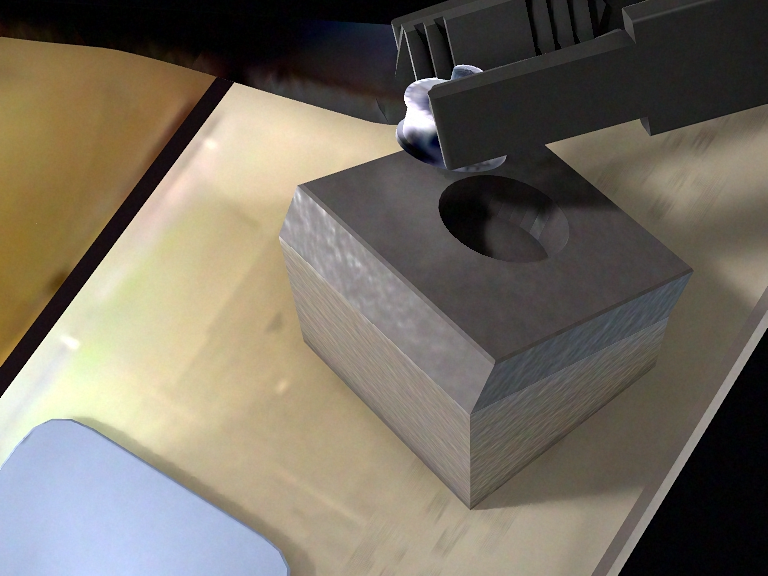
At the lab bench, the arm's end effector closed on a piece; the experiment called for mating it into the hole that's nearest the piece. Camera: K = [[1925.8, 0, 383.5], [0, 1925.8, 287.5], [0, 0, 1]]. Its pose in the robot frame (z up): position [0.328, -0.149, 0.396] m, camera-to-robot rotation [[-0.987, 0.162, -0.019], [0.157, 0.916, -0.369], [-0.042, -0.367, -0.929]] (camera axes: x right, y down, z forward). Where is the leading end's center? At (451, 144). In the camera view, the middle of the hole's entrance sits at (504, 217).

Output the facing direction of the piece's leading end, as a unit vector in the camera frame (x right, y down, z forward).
[-0.26, 0.83, 0.49]
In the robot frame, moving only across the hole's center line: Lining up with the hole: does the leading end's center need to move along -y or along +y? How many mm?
12.8 mm +y
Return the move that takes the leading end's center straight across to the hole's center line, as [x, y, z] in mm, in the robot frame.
[-10.4, 12.8, 1.0]
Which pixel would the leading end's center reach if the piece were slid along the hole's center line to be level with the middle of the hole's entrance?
(440, 169)
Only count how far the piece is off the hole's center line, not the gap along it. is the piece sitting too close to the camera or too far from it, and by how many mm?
too far from the camera, 6.5 mm
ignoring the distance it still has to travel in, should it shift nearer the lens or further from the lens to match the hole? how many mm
nearer the lens, 6.5 mm
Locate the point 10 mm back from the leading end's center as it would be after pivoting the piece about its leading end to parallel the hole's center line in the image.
(468, 103)
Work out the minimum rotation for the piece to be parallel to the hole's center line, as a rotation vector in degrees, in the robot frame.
[-8, 0, -4]
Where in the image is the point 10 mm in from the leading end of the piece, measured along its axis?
(465, 98)
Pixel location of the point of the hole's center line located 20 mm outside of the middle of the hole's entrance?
(542, 136)
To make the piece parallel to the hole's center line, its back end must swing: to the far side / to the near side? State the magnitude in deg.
7.3° to the near side
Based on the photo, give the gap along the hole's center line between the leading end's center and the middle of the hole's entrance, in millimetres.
6.3
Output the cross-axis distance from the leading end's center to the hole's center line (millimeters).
16.6
